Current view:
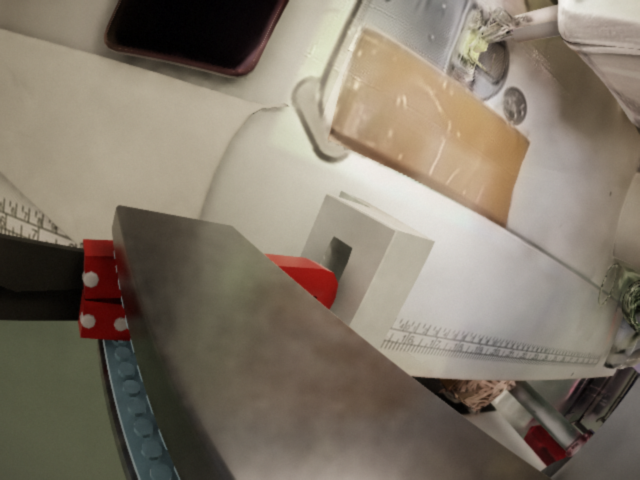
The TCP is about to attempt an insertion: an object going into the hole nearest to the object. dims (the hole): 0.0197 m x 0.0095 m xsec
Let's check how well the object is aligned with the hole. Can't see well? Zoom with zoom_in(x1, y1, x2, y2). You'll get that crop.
zoom_in(230, 200, 420, 390)
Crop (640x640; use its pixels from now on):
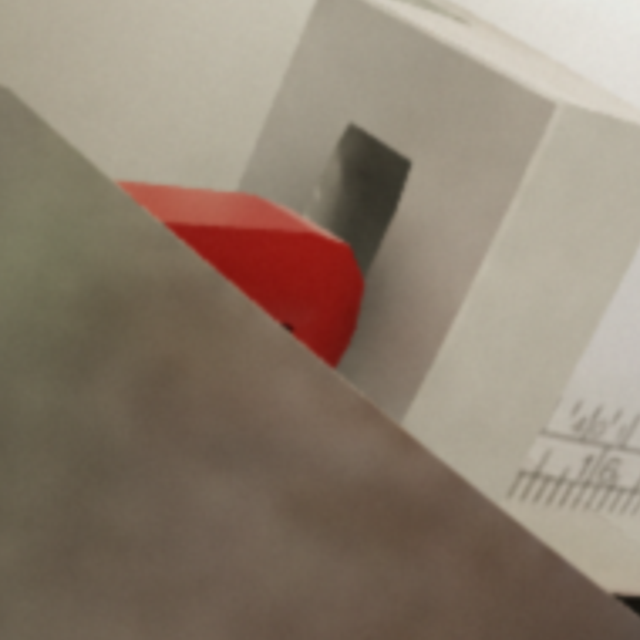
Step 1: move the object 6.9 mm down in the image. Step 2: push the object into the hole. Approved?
No. That move goes the wrong way. Twist the object 4.4° clockwise, as seen from its tail end. Move the object 6.9 mm up in the image. Then guide it straight in.
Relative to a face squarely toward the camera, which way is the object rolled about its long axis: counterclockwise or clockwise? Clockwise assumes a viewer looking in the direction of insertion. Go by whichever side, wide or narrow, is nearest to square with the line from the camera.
Clockwise
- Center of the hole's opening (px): x=336, y=239
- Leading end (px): x=323, y=315
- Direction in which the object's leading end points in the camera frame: [0.67, 0.11, 0.73]
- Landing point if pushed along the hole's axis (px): x=332, y=315
